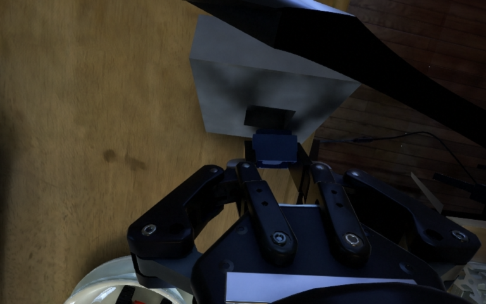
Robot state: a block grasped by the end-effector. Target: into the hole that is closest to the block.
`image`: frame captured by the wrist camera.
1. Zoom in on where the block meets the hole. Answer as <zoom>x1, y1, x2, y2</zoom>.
<zoom>230, 90, 330, 190</zoom>
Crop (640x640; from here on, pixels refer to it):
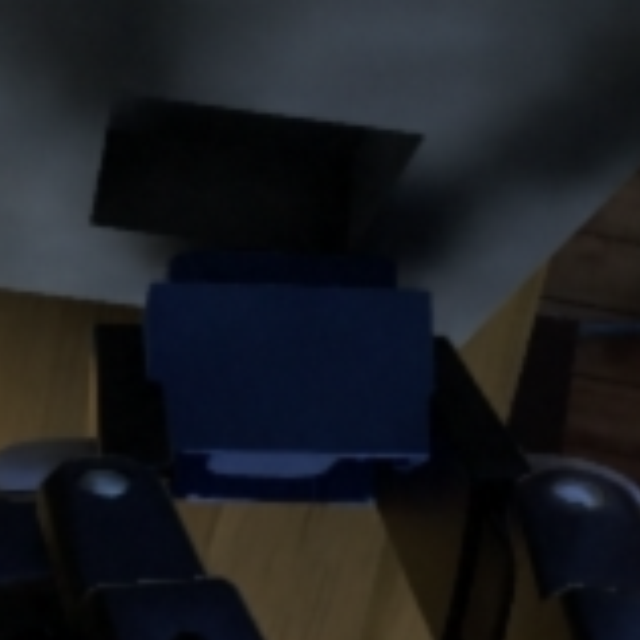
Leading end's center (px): (269, 289)
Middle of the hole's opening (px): (241, 184)
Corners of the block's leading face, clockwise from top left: (170, 248), (403, 255), (354, 324), (154, 318)
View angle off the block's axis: 71°
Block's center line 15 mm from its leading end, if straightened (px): (261, 405)
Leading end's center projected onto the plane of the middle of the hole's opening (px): (273, 240)
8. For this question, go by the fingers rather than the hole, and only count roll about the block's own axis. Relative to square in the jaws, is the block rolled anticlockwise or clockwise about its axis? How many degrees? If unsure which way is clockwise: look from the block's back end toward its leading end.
2° anticlockwise
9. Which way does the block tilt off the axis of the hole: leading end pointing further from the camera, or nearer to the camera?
Nearer
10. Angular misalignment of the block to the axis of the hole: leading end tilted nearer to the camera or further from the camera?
Nearer
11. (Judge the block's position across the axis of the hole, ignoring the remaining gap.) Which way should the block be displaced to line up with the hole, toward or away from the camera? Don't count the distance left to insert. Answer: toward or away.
toward
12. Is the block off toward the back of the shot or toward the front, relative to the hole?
Toward the back
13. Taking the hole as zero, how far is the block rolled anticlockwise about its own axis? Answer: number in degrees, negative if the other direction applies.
3
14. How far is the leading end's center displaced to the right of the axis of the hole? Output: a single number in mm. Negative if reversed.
4.2
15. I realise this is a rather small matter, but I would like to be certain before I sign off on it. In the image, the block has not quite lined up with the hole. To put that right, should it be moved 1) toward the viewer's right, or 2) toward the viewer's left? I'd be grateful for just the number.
2
